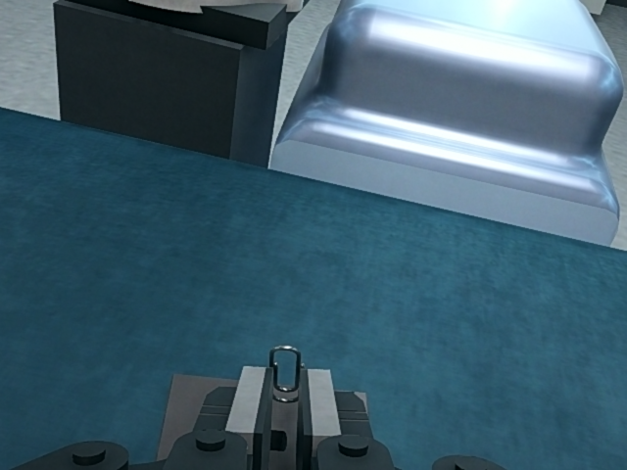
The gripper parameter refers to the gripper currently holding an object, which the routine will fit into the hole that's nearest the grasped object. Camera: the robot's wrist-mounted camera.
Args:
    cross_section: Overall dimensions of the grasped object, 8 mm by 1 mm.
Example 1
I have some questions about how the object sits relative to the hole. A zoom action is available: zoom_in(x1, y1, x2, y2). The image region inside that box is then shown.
zoom_in(110, 230, 350, 470)
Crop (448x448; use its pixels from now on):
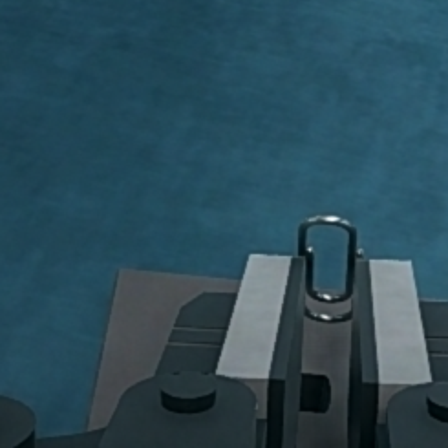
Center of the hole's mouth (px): [281, 390]
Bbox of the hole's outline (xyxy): [229, 366, 331, 413]
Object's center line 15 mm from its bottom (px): [329, 270]
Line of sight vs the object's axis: 24°
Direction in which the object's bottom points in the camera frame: [-0.04, 0.61, 0.79]
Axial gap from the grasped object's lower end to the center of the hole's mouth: 0.33 cm
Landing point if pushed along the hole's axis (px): [324, 336]
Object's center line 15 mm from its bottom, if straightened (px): [344, 242]
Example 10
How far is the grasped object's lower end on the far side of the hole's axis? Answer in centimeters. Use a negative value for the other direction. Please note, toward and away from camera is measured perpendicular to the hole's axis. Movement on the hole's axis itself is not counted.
0.99
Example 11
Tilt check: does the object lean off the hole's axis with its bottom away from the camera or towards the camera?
Away
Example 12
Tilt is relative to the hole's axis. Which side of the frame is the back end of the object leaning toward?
Left
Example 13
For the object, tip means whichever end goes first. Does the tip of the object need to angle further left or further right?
Further left
